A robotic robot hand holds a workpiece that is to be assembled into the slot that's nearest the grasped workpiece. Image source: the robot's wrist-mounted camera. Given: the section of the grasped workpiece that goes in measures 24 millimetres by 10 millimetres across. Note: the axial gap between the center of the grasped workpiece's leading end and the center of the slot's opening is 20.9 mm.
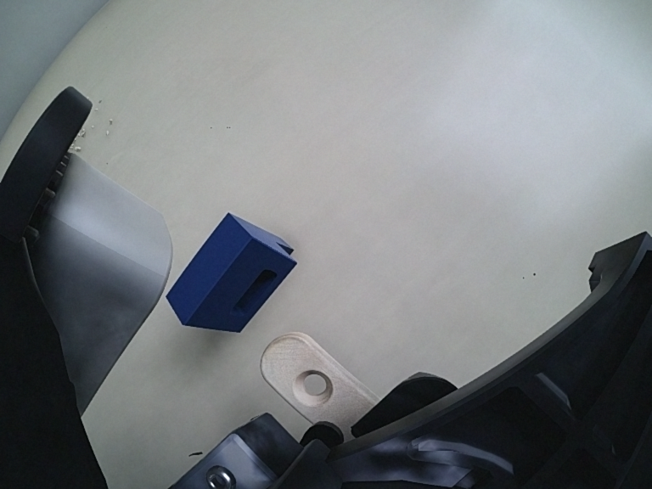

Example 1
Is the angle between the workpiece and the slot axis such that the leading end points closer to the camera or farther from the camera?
closer
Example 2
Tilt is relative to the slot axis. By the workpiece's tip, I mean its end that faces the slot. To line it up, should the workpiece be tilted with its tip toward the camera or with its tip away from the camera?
Tilt it 18° with its tip away from the camera.
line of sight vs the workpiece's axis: 85 deg
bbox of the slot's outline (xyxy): [227, 267, 278, 317]
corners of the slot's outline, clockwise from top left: (265, 267), (278, 274), (243, 317), (227, 314)
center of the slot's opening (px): (253, 293)
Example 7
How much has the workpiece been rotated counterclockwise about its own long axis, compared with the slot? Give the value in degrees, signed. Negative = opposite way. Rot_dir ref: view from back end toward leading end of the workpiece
-1
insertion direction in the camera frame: [-0.68, -0.57, 0.46]
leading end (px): (270, 342)
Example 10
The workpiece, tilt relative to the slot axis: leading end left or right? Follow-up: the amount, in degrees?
3 deg left
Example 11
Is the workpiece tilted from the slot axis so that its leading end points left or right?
left
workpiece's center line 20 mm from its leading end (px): (308, 378)
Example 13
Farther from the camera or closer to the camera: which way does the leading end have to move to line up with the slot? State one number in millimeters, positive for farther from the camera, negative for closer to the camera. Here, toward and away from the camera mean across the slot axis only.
-1
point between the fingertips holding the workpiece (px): (396, 435)
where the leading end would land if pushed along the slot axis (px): (240, 306)
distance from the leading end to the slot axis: 8 mm
